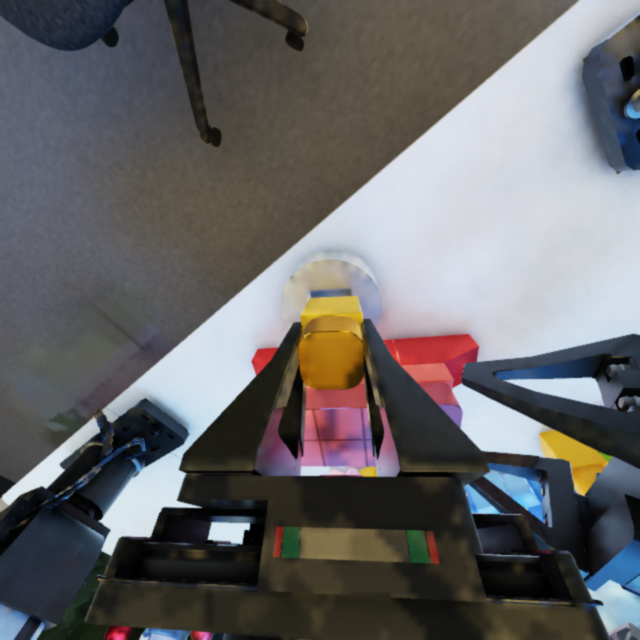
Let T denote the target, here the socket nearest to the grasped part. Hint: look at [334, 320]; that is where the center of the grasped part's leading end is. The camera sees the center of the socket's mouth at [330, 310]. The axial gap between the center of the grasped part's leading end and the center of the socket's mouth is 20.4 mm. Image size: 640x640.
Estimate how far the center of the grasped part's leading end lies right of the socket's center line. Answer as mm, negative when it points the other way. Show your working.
Leading end at [334, 320], socket at [330, 310]
Gap along the axis ≈ 20.4 mm
Pushed straight in, it lands at [335, 307]
Its miss has a component of 4.8 px right
Scale that way ≈ 1.39 px/mm
Offset = 4.8 / 1.39 = 3.5 mm
=> 3.5

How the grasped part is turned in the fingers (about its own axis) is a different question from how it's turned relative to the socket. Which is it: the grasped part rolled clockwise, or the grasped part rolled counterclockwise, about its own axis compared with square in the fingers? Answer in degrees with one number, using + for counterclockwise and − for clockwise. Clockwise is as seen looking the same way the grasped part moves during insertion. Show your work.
Across its leading end, its midline runs from [310, 320] to [358, 319]
Square in the fingers, that would run from [310, 321] to [358, 318]
So it's rolled about 1° clockwise
=> -1

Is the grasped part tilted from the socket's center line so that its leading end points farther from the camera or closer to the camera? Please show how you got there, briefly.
Leading end at [334, 320]
50 mm back along its center line: [331, 353]
If it were straight, that would be at [329, 368]
The difference has a component of 13.9 px closer to the camera
At about 1.74 px/mm, that's 13.9 / 1.74 = 8.0 mm
Its back end leans asin(8.0 / 50) = 9° that way, so its leading end points farther from the camera
=> farther

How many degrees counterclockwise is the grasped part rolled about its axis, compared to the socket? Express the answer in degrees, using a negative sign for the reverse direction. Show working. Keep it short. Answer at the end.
Across its leading end, its midline runs from [310, 320] to [358, 319]
Matched to the socket, that would run from [310, 321] to [358, 318]
So it's rolled about 2° clockwise
=> -2

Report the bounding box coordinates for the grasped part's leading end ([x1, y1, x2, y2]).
[308, 295, 358, 342]

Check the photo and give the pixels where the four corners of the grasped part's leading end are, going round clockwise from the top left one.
[308, 297], [358, 295], [358, 341], [312, 342]

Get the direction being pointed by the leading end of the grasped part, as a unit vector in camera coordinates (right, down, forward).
[0.08, -0.31, 0.95]
